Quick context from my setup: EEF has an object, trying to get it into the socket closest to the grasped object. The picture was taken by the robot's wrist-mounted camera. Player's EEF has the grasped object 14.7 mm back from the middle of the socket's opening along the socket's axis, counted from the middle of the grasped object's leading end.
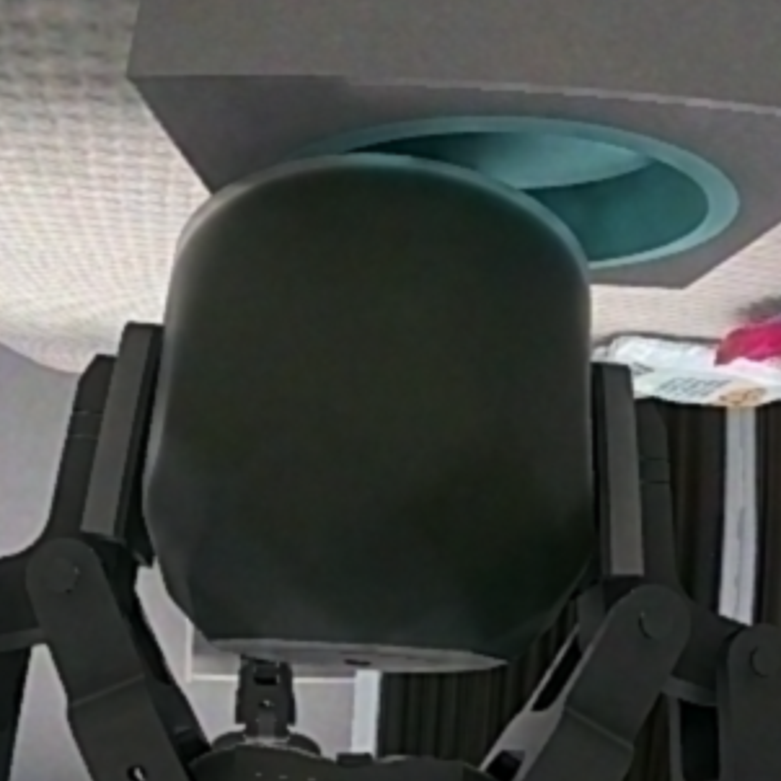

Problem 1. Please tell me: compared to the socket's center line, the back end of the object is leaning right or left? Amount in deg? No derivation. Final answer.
Right, 1 deg
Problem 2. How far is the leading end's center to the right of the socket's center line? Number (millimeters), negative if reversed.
-21.1
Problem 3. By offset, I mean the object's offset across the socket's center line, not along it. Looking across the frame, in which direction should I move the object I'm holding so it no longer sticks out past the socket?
To the right.
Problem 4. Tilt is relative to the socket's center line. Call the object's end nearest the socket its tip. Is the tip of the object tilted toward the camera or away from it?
away
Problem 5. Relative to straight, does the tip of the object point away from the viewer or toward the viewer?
away
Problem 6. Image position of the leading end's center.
(379,290)
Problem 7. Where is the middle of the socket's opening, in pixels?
(497,215)
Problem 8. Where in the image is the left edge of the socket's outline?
(287,208)
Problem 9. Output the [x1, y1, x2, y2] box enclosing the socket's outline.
[288, 132, 708, 266]
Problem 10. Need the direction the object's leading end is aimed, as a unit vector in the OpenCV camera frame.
[0.04, -0.86, 0.50]
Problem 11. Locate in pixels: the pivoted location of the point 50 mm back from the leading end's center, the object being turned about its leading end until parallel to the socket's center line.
(365,565)
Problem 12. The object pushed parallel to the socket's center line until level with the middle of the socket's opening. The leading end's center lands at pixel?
(384,214)
